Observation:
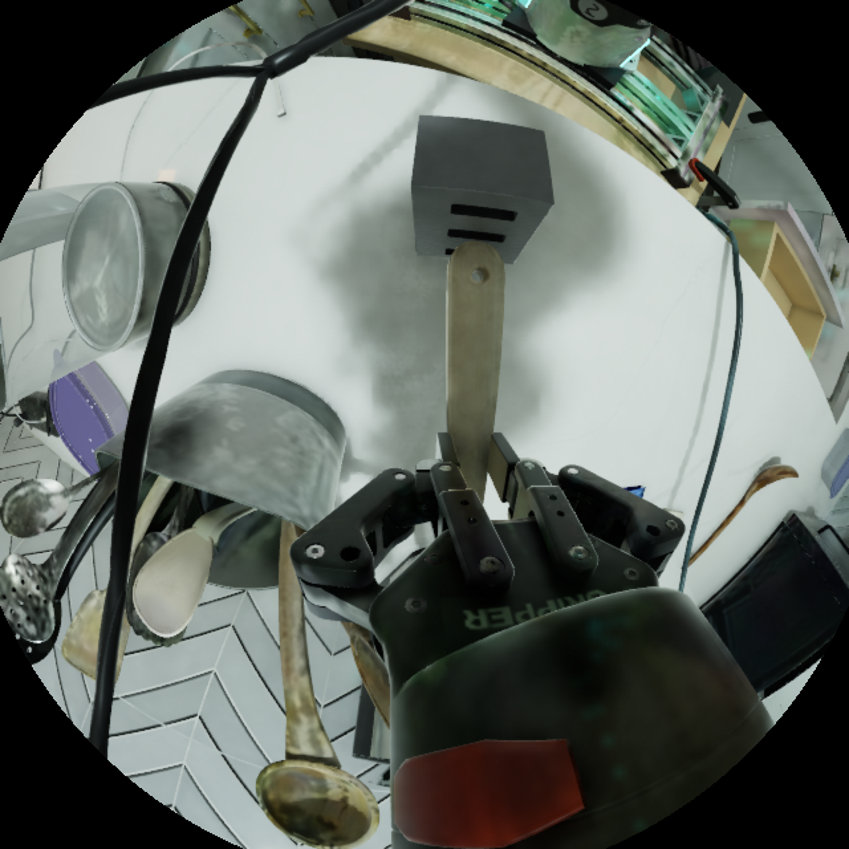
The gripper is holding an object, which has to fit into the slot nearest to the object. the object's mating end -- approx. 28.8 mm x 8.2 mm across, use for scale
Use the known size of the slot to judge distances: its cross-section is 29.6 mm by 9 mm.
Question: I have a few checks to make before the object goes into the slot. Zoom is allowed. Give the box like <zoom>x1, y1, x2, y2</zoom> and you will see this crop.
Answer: <zoom>370, 180, 600, 410</zoom>
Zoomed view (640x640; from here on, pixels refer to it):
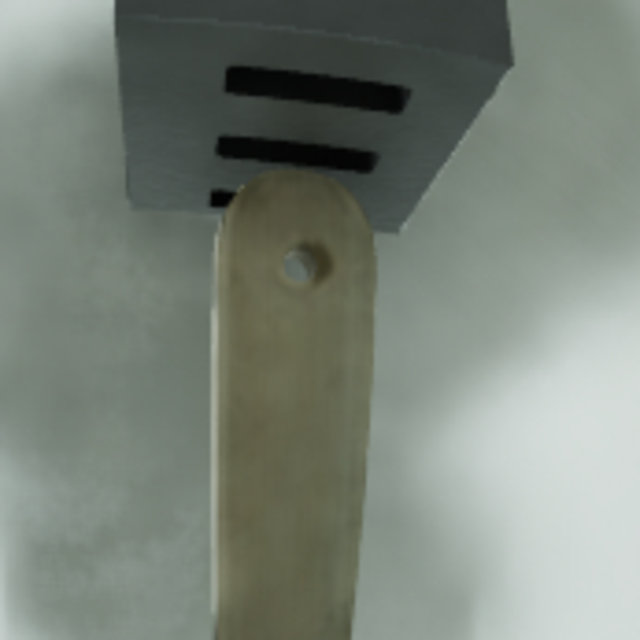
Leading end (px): (296, 174)
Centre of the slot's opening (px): (297, 153)
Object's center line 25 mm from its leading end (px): (294, 304)
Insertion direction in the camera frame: [0.06, -0.99, -0.09]
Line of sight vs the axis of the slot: 61°
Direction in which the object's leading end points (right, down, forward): [0.02, -0.96, -0.28]
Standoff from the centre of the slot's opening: 5 mm
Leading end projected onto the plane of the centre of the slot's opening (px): (296, 152)
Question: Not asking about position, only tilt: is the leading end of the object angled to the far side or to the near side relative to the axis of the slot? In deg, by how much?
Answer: 11° to the near side
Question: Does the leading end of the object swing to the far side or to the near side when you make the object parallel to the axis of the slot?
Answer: Far side
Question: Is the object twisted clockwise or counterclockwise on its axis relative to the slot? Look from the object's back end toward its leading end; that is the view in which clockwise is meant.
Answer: Clockwise
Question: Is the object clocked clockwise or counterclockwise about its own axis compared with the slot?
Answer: Clockwise
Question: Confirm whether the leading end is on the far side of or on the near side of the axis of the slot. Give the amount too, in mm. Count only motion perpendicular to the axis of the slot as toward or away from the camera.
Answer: 0 mm
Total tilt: 11°
